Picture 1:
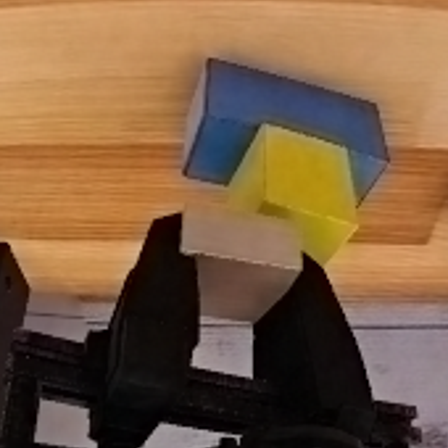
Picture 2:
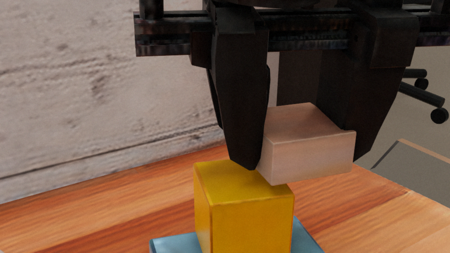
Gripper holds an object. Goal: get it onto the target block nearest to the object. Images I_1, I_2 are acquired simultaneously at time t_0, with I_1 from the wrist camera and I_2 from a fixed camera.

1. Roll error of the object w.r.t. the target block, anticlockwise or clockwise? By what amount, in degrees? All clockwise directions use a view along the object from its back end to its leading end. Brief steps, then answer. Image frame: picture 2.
Across its leading end, its midline runs from (251, 166) to (328, 154)
Matched to the target block, that would run from (250, 164) to (330, 156)
So it's rolled about 7° anticlockwise
Answer: 7° anticlockwise
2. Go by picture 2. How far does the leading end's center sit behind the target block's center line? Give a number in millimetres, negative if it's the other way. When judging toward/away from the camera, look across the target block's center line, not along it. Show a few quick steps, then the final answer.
Picture 2: leading end at (291, 160), target block at (241, 177)
Picture 1: leading end at (229, 244), target block at (290, 244)
Let g be the gap along the axis, d the offset away from picture 2's camera, and s the offset to the right in picture 2
s ≈ 16.6 mm
In picture 2 it looks 6.5 mm out along the axis: 0.87 g + 0.49 d - 0.03 s = 6.5
In picture 1 it looks -16.0 mm across the axis (right is positive): -0.72 d - 0.69 s = -16.0
Solving: g = 4.5 mm, d = 6.3 mm
Answer: +6.3
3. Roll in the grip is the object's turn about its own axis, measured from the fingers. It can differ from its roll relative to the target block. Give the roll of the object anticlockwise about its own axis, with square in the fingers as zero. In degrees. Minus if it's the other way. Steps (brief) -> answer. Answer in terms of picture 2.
Across its leading end, its midline runs from (251, 166) to (328, 154)
Square in the fingers, that would run from (249, 163) to (331, 157)
So it's rolled about 9° anticlockwise
Answer: +9
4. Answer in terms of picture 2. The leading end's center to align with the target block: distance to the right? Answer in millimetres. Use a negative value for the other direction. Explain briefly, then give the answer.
Leading end at (291, 160), target block at (241, 177)
Gap along the axis ≈ 4.5 mm
Pushed straight on, it lands at (290, 171)
Its miss has a component of 48.7 px to the right
Scale that way ≈ 2.93 px/mm
Offset = 48.7 / 2.93 = 16.6 mm
Answer: -16.6
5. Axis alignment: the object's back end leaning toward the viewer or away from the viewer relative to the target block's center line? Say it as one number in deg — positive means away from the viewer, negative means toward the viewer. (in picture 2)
+1
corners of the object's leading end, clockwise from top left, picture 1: (185, 200), (300, 220), (267, 280), (166, 264)
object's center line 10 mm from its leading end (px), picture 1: (228, 276)
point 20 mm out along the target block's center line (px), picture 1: (293, 307)
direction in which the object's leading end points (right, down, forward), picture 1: [0.02, -0.81, 0.58]
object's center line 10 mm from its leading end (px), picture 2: (292, 133)
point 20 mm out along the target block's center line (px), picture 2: (242, 123)
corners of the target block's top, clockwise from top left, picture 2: (192, 161), (267, 154), (296, 194), (209, 205)
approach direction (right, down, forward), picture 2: [-0.01, 0.92, 0.39]
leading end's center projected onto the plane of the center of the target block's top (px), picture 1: (230, 230)
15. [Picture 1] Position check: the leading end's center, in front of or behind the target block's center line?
in front
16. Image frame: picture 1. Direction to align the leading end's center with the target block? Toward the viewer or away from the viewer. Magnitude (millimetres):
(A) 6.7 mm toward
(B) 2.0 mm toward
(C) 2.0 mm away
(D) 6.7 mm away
D
